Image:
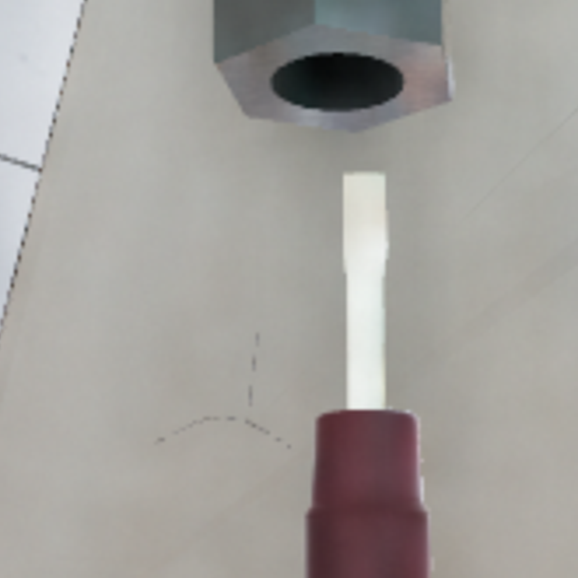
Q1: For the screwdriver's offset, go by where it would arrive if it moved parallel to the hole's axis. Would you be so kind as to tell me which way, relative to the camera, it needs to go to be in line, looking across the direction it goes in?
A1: Toward the camera
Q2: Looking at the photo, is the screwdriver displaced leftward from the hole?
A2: No
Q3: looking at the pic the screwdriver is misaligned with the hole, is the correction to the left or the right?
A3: to the left
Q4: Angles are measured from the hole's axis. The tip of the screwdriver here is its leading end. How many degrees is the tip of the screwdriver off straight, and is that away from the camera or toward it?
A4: 4.6°, toward the camera
